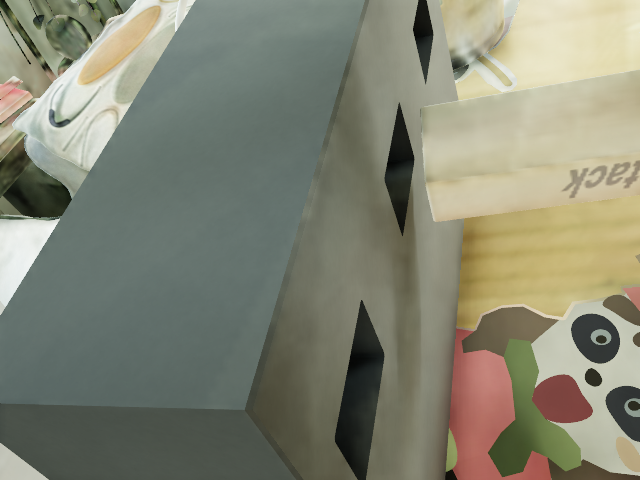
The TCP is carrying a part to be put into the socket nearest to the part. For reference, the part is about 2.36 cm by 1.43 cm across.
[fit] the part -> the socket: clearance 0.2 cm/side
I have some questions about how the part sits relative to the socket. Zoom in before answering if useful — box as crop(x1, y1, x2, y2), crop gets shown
crop(260, 0, 640, 380)
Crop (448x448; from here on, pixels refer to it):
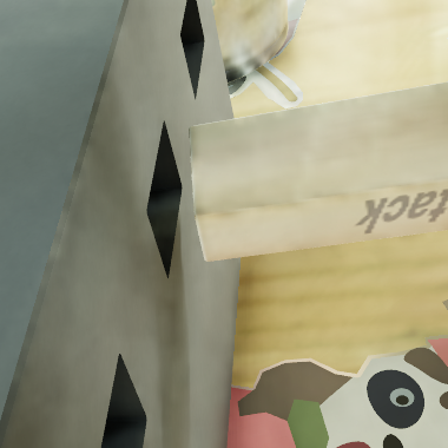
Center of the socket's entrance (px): (166,198)
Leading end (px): (196,193)
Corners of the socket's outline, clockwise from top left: (164,118), (182,187), (168,280), (146,211)
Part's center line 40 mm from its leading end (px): (415,160)
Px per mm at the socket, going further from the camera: 1.2
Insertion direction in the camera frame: [-0.94, 0.06, 0.35]
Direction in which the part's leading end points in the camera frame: [-0.96, 0.13, 0.24]

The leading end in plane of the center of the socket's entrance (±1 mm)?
No

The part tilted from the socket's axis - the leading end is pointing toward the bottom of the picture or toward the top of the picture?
Down

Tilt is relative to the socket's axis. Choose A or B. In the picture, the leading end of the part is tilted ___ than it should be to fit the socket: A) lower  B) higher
A

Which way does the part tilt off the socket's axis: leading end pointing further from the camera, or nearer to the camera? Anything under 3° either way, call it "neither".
Nearer

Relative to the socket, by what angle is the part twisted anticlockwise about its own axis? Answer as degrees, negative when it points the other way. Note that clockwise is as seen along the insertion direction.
7

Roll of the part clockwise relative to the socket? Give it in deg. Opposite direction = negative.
-7

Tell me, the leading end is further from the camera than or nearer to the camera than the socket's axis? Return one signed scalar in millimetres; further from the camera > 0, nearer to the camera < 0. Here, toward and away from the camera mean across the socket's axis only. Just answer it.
-0.1

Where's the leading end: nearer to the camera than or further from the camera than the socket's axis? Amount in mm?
Nearer, 0.1 mm

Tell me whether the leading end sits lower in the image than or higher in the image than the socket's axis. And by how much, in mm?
Higher, 0.2 mm
